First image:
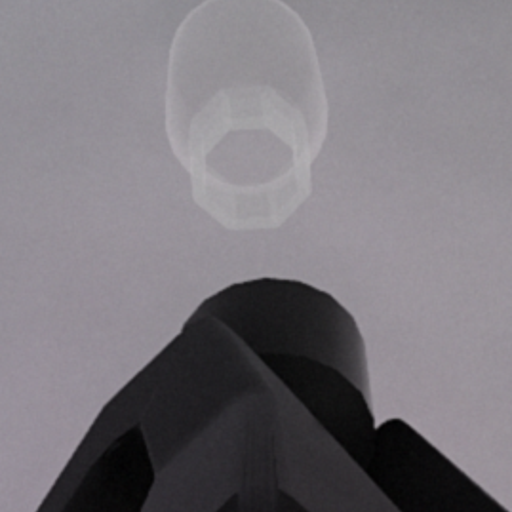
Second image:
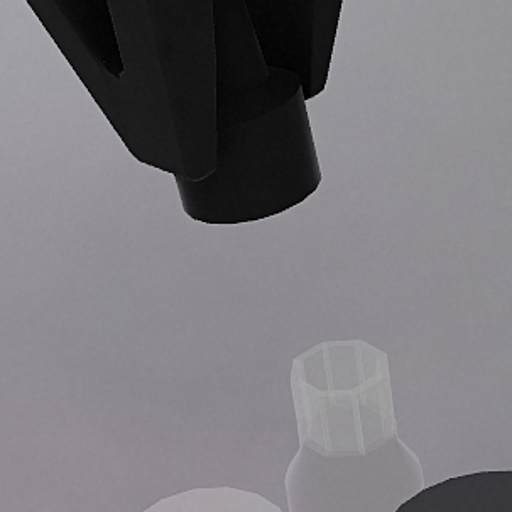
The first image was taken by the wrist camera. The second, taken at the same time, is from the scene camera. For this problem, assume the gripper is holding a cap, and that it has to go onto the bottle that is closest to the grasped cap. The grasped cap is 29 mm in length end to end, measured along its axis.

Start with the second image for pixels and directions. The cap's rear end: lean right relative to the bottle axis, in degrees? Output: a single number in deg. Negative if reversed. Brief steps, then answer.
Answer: Leading end at [251, 190]
10 mm back along its center line: [233, 120]
If it were straight, that would be at [241, 120]
The difference has a component of 7.5 px left
At about 7.95 px/mm, that's 7.5 / 7.95 = 0.9 mm
Its rear end leans asin(0.9 / 10) = 5° that way, so its leading end points right
Final answer: -5
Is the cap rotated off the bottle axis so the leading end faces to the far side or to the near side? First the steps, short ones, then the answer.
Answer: Leading end at [251, 190]
10 mm back along its center line: [233, 120]
If it were straight, that would be at [241, 120]
The difference has a component of 1.1 px to the far side
At about 3.35 px/mm, that's 1.1 / 3.35 = 0.3 mm
Its rear end leans asin(0.3 / 10) = 2° that way, so its leading end points to the near side
Final answer: near side
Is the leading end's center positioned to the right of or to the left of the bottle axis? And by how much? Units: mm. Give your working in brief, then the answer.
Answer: Leading end at [251, 190], bottle at [338, 367]
Gap along the axis ≈ 29.0 mm
Pushed straight on, it lands at [279, 372]
Its miss has a component of 58.6 px left
Scale that way ≈ 7.22 px/mm
Offset = 58.6 / 7.22 = 8.1 mm
Final answer: left, 8.1 mm
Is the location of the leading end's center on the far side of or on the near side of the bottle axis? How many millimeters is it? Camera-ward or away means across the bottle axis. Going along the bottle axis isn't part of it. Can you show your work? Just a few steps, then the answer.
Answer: The second image: leading end at [251, 190], bottle at [338, 367]
The first image: leading end at [270, 360], bottle at [251, 174]
Let g be the gap along the axis, d the offset away from the second image's camera, and s the offset to the right in the second image
s ≈ -8.1 mm
In the second image it looks 24.1 mm out along the axis: 0.82 g + 0.57 d + 0.01 s = 24.1
In the first image it looks 0.5 mm across the axis (right is positive): -0.99 d - 0.13 s = 0.5
Solving: g = 29.1 mm, d = 0.6 mm
Final answer: far side, 0.6 mm
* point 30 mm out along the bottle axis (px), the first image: [259, 288]
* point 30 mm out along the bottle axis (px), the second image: [313, 176]
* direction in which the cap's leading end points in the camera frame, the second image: [0.27, 0.84, 0.47]
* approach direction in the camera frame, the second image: [0.18, 0.84, 0.52]
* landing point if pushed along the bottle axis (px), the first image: [260, 242]
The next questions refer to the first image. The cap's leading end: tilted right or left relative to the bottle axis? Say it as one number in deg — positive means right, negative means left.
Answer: +1
